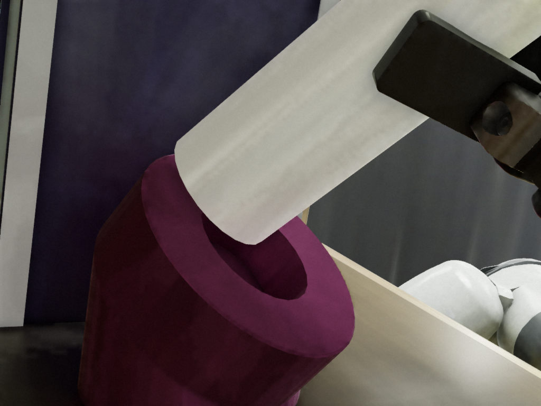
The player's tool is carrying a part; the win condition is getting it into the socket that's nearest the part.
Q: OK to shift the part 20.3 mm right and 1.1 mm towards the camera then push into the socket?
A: Not yet. Swing the part's back end 10° left, pivoting on its leading end. Then make that move, and slide it straight in.

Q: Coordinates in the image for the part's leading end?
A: (221, 189)

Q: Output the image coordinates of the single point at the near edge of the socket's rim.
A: (235, 273)

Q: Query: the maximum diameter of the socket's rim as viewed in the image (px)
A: 134 px

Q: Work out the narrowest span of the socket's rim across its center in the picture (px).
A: 61 px

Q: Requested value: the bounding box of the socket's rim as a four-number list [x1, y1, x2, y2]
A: [201, 197, 307, 300]

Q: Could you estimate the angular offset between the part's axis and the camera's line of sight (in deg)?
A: 66°

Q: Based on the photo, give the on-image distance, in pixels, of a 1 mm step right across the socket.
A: 3.1

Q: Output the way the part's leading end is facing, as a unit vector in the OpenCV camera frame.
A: [-0.74, 0.56, 0.37]

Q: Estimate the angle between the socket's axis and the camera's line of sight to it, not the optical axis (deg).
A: 63°

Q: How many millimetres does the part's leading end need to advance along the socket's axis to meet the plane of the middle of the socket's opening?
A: 6.3 mm

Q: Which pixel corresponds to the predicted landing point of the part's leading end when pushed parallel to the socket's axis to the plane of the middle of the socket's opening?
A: (209, 203)
